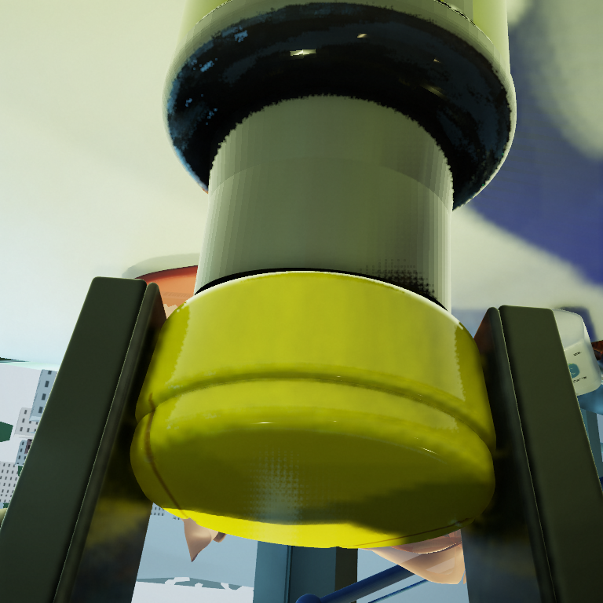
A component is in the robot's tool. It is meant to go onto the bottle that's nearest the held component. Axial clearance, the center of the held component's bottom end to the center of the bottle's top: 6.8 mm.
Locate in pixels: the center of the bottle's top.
(319, 322)
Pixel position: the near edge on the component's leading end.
(323, 271)
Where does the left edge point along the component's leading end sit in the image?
(159, 363)
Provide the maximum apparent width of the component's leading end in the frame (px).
324 px
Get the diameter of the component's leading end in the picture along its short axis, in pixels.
168 px
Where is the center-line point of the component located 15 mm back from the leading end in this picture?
(308, 492)
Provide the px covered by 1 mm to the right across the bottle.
7.7
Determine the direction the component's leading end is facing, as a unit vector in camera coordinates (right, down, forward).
[0.08, -0.79, 0.61]
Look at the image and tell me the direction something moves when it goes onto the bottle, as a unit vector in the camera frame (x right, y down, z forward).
[0.07, -0.93, 0.36]
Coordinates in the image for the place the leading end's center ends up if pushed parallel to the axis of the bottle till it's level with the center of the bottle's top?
(319, 324)
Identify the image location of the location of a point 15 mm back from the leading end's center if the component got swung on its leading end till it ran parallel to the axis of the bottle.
(307, 499)
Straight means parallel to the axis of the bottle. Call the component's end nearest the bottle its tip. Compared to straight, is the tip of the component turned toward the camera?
No
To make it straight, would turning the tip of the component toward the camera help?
Yes
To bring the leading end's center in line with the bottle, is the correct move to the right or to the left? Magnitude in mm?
0.0 mm
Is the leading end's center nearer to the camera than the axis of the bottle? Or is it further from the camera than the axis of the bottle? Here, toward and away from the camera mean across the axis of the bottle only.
further
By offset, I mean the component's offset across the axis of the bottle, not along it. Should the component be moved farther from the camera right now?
No
